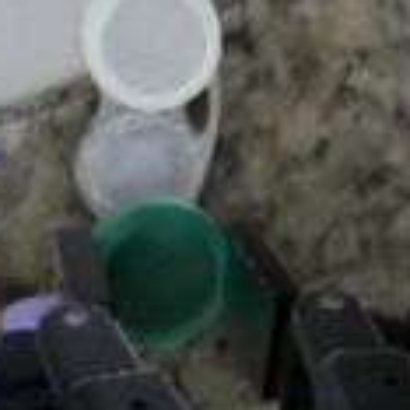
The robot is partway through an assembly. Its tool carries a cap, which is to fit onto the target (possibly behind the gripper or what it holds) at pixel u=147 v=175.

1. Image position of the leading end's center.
(152, 263)

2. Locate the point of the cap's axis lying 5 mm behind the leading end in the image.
(156, 272)

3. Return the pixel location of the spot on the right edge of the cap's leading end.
(222, 262)

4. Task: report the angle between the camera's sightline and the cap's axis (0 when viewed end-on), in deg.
24°

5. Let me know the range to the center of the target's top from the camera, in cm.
19.0 cm

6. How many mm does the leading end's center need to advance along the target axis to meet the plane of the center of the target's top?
Unclear from this far: about 11 to 31 mm. A closer look would settle it.

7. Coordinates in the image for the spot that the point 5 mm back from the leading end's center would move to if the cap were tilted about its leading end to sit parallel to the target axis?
(156, 272)

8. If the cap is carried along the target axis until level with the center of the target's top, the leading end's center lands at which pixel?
(135, 233)

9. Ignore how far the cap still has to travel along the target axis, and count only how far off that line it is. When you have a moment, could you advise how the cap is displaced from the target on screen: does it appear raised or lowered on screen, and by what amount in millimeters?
Lowered, 14.0 mm

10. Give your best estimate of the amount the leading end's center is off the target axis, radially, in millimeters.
14.2 mm
